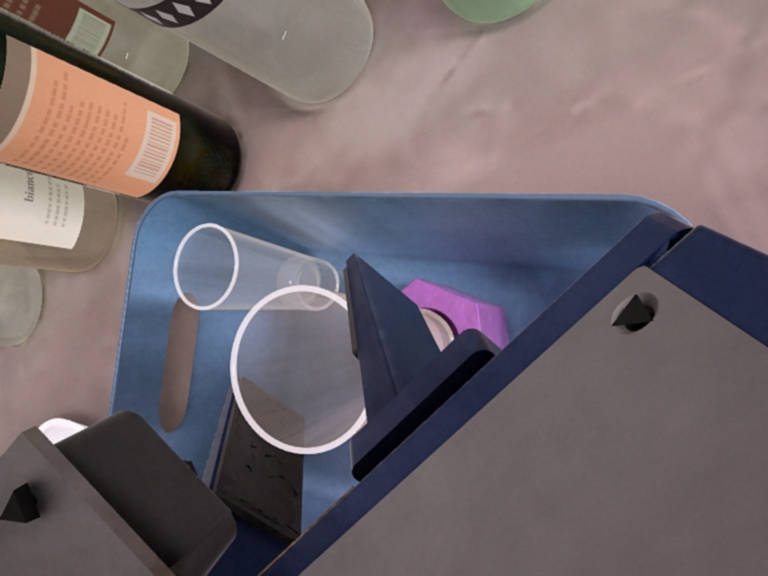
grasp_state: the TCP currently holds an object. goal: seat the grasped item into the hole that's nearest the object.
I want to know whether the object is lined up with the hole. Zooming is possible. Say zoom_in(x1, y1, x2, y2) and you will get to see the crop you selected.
zoom_in(210, 180, 570, 540)
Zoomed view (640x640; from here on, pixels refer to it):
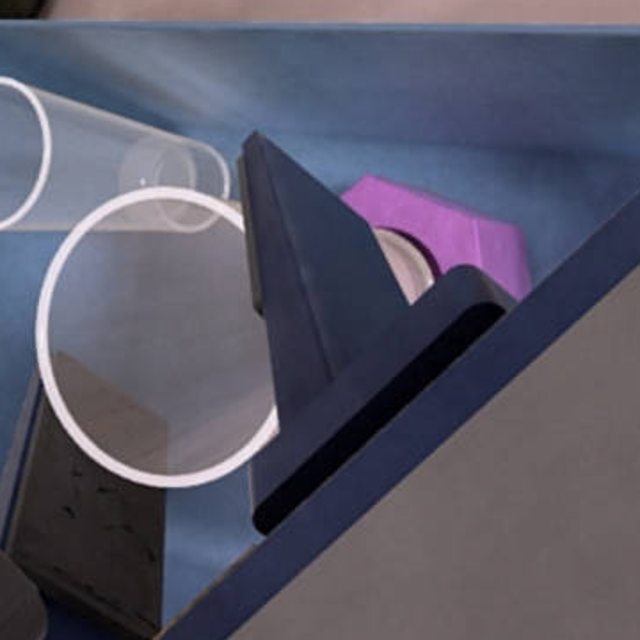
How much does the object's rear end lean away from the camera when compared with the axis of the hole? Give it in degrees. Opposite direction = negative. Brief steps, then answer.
If it were straight, the object would be seen about 25° from end-on
It's seen about 18° from end-on
Its rear end leans 25 - 18 = 7° toward the camera, so its leading end points away from the camera
Final answer: -7
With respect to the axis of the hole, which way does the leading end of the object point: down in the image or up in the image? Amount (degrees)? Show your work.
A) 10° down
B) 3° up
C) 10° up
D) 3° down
Leading end at (370, 296)
50 mm back along its center line: (294, 310)
If it were straight, that would be at (269, 297)
The difference has a component of 13.3 px down in the image
At about 4.92 px/mm, that's 13.3 / 4.92 = 2.7 mm
Its rear end leans asin(2.7 / 50) = 3° that way, so its leading end points up in the image
Final answer: B
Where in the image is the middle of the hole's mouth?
(379, 296)
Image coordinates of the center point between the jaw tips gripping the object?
(200, 297)
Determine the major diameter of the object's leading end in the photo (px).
137 px
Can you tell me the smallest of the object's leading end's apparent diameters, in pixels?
128 px
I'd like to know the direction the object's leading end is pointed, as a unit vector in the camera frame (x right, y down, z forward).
[0.37, 0.04, 0.93]
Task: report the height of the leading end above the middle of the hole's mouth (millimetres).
4.8 mm
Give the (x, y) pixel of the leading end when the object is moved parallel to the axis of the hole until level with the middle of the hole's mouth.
(378, 296)
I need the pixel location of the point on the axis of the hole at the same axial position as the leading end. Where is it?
(371, 296)
